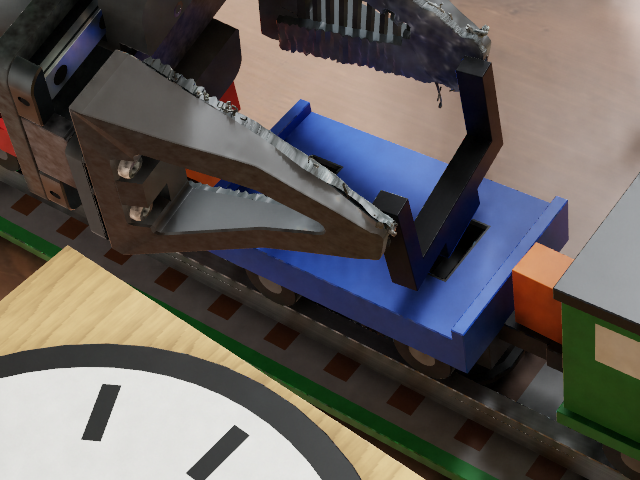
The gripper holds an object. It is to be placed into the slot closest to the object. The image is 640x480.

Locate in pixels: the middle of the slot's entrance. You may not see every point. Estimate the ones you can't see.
[450, 246]
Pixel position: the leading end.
[453, 230]
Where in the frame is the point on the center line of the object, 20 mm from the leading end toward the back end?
[444, 187]
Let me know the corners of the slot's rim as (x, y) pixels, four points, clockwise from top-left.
[456, 215], [485, 227], [444, 278], [414, 265]
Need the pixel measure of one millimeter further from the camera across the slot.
2.6
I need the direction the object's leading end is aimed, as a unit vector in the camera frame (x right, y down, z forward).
[0.20, 0.58, 0.79]
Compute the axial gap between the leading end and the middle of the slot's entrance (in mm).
3.9
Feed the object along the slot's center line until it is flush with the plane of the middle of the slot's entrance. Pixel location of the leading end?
[454, 239]
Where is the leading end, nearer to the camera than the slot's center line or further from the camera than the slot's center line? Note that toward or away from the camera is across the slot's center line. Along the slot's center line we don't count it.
Further
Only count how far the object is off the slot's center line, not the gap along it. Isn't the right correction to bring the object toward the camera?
Yes
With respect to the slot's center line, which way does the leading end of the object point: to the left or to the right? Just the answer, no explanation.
Right
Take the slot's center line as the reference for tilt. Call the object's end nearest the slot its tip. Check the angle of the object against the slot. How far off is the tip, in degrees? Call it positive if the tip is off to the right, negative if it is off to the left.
+3°
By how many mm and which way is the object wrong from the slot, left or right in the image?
1.2 mm right
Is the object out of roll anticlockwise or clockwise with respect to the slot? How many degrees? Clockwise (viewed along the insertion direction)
5 degrees anticlockwise
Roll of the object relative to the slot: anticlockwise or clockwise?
Anticlockwise
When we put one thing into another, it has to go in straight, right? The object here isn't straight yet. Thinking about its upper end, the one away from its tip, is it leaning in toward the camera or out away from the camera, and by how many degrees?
In toward the camera, 7 degrees.
